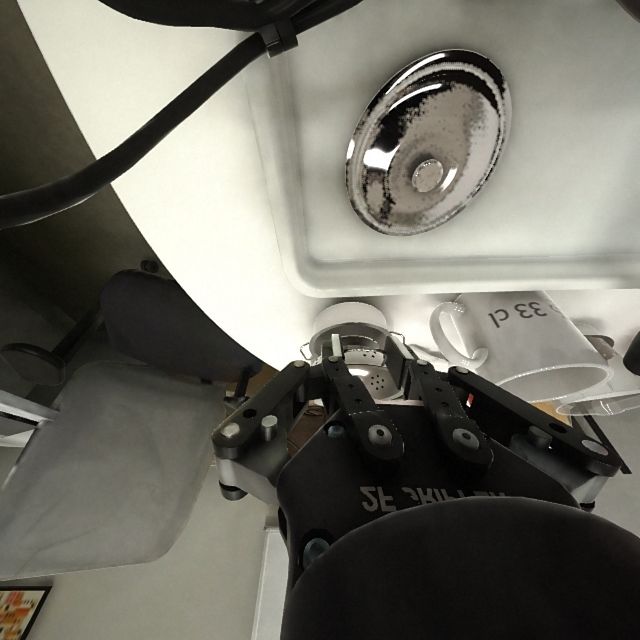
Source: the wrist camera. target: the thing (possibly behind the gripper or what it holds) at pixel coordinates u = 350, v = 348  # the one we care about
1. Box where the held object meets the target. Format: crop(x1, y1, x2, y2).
crop(300, 240, 470, 410)
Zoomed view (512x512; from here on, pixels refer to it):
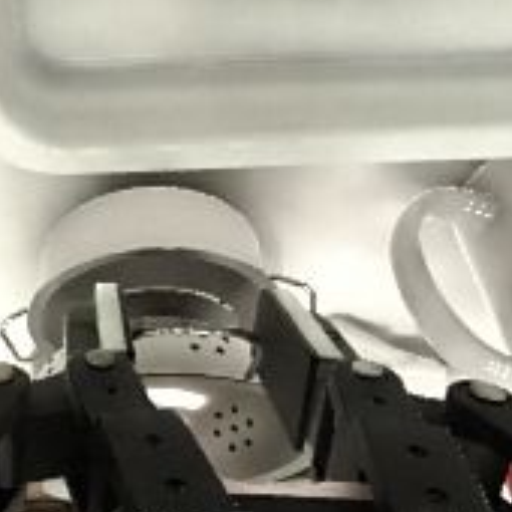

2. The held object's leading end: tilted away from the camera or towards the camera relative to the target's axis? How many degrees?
2° towards

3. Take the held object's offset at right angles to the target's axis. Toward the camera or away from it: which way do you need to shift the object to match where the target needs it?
Away

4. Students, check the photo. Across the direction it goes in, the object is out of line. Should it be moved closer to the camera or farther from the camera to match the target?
Farther

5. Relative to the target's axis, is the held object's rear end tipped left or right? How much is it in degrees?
1° left

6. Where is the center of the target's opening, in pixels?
(153, 326)

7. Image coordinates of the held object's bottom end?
(154, 331)

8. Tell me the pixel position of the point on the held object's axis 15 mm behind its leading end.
(157, 371)

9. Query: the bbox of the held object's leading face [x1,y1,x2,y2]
[73, 287, 239, 368]

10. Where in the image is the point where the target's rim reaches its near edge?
(148, 257)

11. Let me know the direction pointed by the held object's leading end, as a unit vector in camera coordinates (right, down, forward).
[0.04, -0.80, 0.60]

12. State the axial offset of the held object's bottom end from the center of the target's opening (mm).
19

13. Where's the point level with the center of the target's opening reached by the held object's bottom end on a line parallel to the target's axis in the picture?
(151, 285)
